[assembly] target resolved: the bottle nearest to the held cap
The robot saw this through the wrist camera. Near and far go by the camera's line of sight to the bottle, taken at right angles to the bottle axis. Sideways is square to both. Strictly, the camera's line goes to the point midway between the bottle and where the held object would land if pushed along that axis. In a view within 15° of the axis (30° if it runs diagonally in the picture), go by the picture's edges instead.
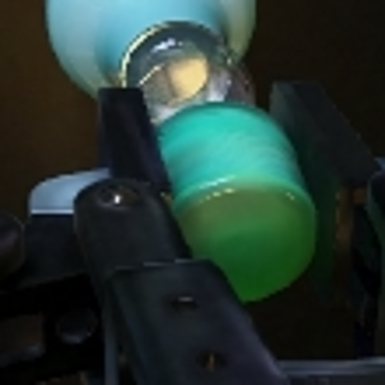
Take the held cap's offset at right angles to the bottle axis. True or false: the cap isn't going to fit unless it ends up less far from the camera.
True
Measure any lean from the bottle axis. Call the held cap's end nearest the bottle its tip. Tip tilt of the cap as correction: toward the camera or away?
As correction, the tip should be tilted 7° away from the camera.
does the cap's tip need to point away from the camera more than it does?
yes
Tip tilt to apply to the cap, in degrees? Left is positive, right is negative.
+3°
